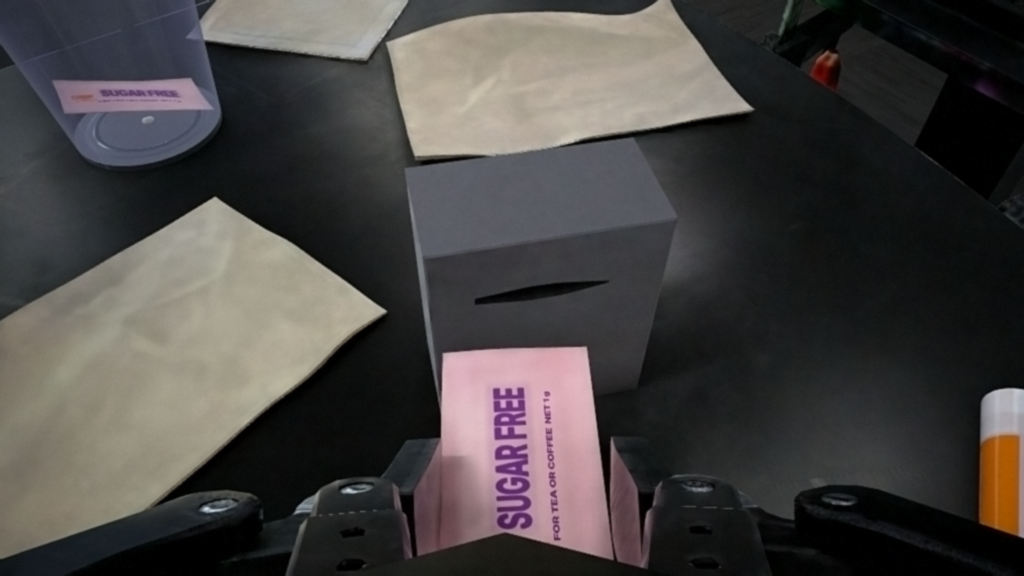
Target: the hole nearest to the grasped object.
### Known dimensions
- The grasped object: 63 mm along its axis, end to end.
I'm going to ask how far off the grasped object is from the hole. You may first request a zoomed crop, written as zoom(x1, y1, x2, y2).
zoom(170, 106, 640, 576)
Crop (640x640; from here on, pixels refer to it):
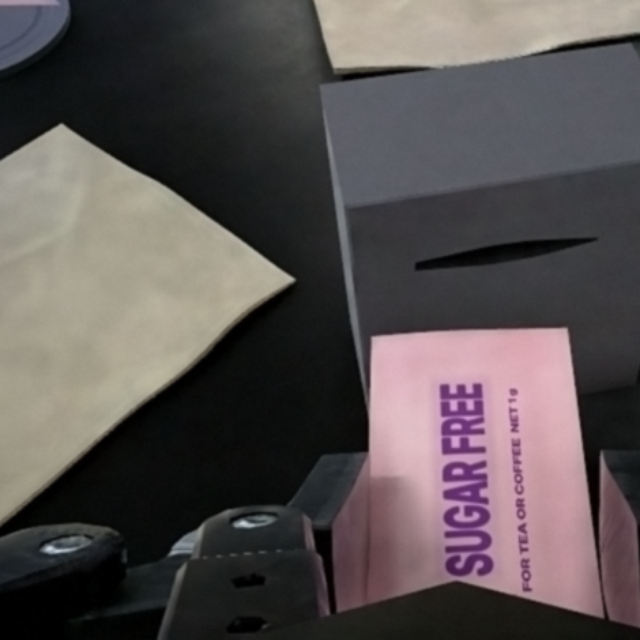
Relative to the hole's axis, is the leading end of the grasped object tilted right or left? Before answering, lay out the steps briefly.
Leading end at x=469, y=330
30 mm back along its center line: x=477, y=486
If it were straight, that would be at x=512, y=478
The difference has a component of 35.7 px left
At about 6.29 px/mm, that's 35.7 / 6.29 = 5.7 mm
Its rear end leans asin(5.7 / 30) = 11° that way, so its leading end points right
Final answer: Right
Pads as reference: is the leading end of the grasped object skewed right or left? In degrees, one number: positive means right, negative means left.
-2
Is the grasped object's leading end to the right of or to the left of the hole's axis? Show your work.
Leading end at x=469, y=330, hole at x=508, y=252
Gap along the axis ≈ 22.8 mm
Pushed straight in, it lands at x=443, y=238
Its miss has a component of 57.3 px left
Scale that way ≈ 5.07 px/mm
Offset = 57.3 / 5.07 = 11.3 mm
Final answer: Left
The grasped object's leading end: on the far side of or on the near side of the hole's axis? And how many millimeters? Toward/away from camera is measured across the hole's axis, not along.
10.0 mm to the near side
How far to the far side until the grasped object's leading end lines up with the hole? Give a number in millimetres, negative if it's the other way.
10.0
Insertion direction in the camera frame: [-0.22, -0.73, 0.65]
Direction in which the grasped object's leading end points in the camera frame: [-0.04, -0.78, 0.63]
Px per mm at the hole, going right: 5.0
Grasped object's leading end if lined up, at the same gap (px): x=538, y=342
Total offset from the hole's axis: 15.1 mm
